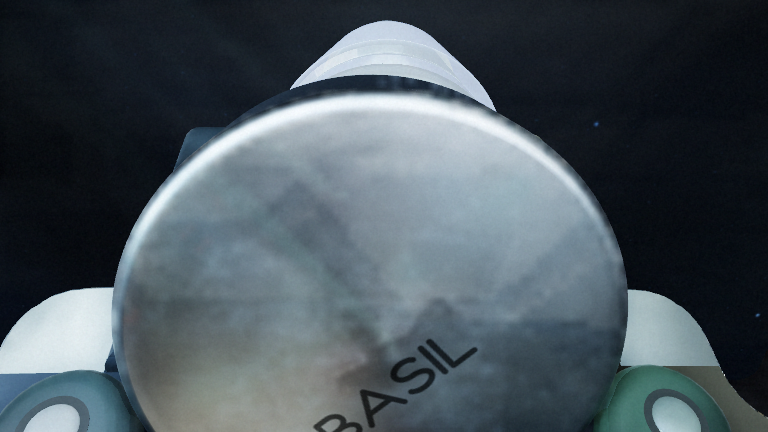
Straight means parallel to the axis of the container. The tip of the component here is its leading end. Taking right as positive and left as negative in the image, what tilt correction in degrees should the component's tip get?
4°
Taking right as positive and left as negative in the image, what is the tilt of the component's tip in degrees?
-4°
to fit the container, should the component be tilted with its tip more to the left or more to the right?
right
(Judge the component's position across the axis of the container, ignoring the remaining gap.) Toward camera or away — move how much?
0.7 mm toward the camera.
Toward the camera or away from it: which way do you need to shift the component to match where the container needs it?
Toward
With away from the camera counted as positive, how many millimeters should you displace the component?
-0.7 mm
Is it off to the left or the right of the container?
left
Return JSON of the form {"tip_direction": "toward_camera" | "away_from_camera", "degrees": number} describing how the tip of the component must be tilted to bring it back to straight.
{"tip_direction": "toward_camera", "degrees": 4}
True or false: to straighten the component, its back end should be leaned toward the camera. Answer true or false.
false
